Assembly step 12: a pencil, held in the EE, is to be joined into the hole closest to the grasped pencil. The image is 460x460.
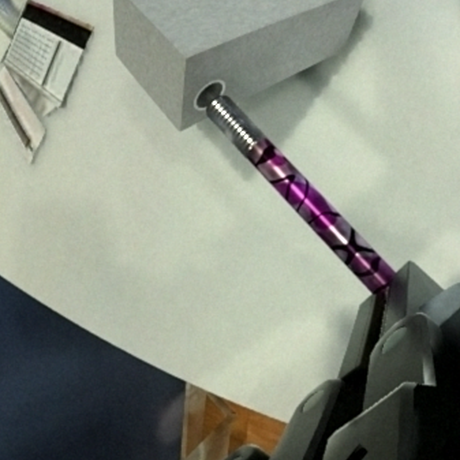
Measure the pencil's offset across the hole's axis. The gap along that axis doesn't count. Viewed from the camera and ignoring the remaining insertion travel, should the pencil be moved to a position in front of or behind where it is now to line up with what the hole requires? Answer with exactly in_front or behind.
behind

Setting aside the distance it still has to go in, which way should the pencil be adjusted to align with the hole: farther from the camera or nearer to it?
Farther

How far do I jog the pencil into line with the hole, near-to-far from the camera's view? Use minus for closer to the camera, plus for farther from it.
+3.7 mm
